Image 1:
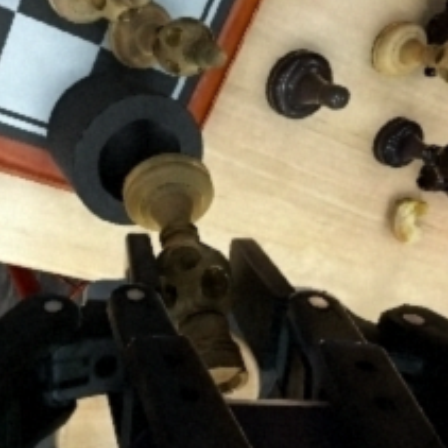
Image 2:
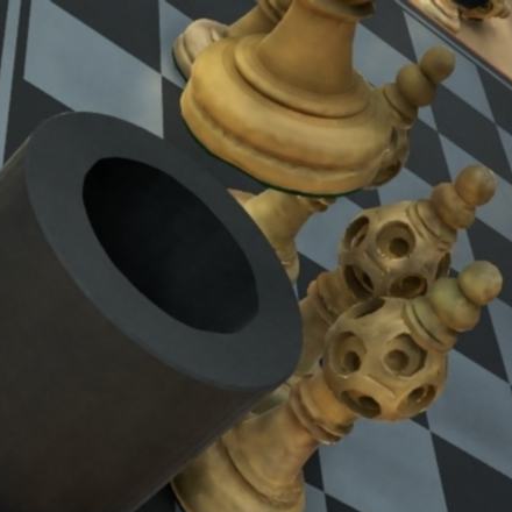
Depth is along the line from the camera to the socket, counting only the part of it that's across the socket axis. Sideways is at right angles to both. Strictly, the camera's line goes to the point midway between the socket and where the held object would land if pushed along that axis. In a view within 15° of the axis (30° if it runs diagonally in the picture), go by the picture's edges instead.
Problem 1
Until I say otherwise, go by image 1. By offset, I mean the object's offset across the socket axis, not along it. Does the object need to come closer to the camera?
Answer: No.
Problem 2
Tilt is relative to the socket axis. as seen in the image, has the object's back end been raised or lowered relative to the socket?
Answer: it's been lowered.
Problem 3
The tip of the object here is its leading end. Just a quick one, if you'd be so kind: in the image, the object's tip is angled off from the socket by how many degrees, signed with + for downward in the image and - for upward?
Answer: -22°
